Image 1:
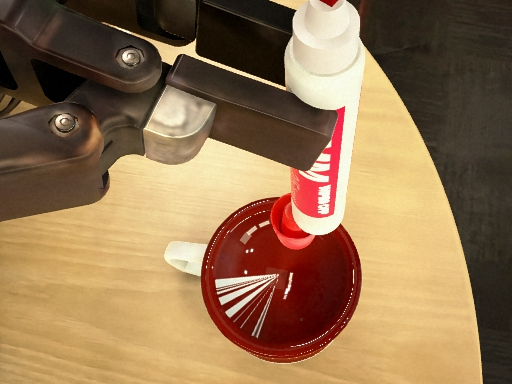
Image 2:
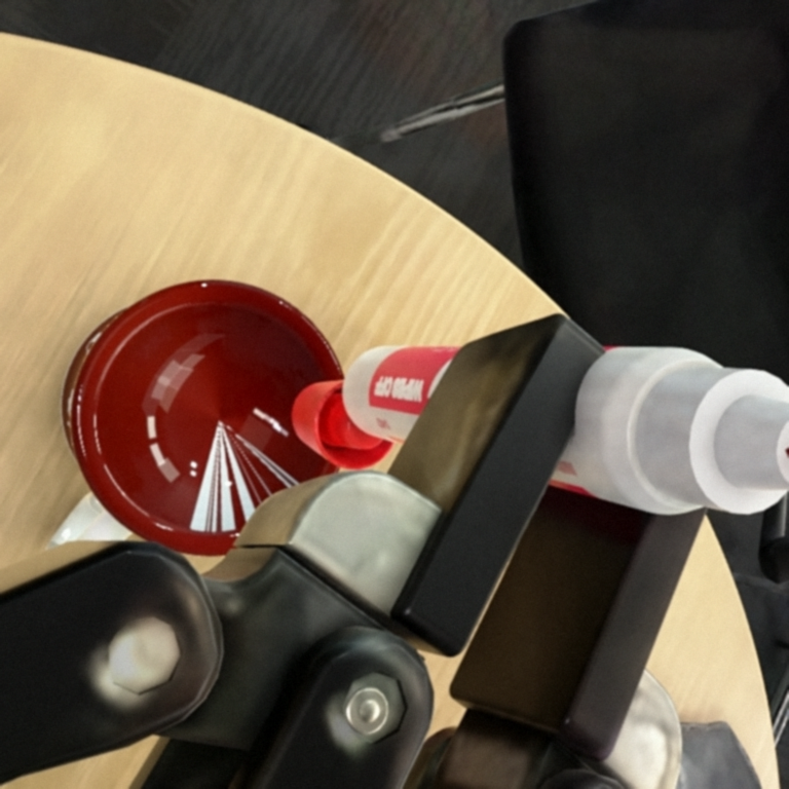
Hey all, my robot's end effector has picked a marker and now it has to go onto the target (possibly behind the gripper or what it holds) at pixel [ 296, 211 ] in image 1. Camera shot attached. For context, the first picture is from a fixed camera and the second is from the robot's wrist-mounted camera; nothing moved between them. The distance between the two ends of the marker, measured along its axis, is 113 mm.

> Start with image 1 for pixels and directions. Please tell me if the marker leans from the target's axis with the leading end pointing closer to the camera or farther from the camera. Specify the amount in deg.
3.7° closer
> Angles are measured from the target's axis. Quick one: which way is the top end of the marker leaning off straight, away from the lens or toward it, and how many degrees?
Away from the lens, 3.7°
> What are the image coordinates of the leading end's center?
(317, 211)
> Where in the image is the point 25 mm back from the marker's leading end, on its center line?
(319, 182)
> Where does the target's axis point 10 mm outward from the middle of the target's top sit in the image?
(296, 202)
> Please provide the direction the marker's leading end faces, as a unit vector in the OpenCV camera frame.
[0.09, 0.39, 0.92]
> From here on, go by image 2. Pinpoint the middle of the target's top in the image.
(367, 426)
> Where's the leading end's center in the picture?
(384, 391)
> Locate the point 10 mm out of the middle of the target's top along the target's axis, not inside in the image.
(387, 430)
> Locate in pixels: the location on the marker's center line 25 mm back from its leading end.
(431, 398)
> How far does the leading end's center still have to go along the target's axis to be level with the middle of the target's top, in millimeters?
1.1 mm
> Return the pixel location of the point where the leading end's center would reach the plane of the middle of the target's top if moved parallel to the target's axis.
(382, 391)
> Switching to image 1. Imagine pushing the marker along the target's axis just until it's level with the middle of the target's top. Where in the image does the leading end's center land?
(317, 212)
